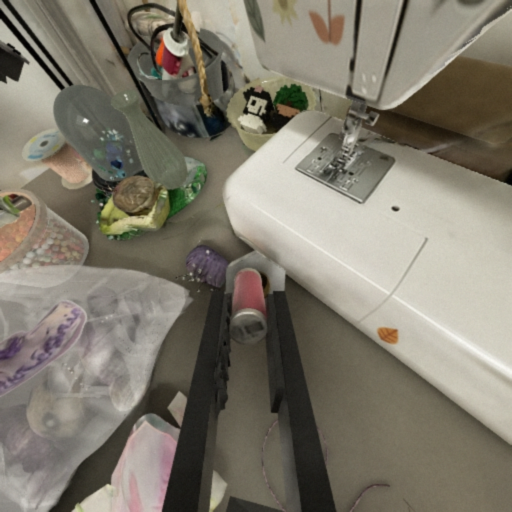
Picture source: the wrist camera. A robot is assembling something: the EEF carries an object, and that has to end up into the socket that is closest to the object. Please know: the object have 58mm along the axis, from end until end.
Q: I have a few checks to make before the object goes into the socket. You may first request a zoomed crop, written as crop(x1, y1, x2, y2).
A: crop(190, 240, 310, 360)
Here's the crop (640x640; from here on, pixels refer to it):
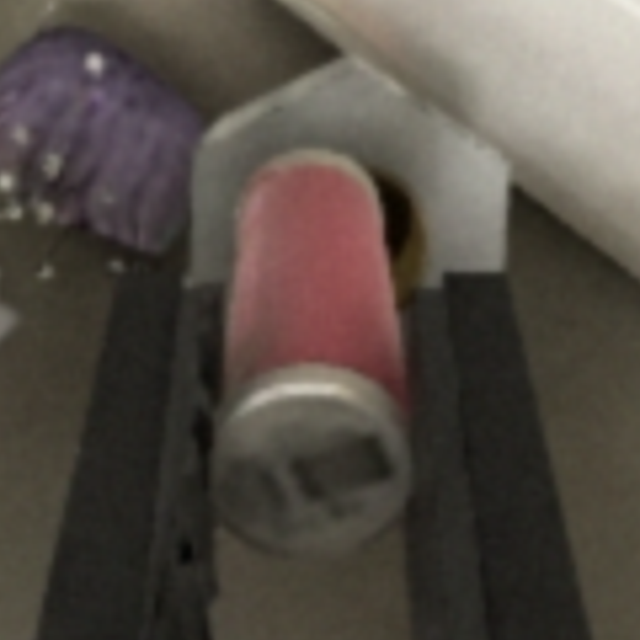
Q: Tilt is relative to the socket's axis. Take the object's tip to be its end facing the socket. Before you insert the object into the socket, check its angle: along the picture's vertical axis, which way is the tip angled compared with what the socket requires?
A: Up
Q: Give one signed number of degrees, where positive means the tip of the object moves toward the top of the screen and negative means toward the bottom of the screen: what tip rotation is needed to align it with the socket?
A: -14.6
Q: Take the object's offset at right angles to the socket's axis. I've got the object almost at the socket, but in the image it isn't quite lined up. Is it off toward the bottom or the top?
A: top
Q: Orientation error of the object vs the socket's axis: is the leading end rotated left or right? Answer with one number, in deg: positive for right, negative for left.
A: -0.6
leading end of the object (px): (308, 215)
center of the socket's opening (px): (348, 247)
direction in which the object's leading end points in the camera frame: [-0.04, -0.33, 0.94]
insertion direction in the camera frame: [-0.03, -0.08, 1.00]
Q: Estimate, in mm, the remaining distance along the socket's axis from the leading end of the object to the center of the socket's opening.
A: Can't tell exactly from nearly end-on: roughly 0 to 6 mm. A look from the side would help.
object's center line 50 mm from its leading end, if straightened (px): (304, 314)
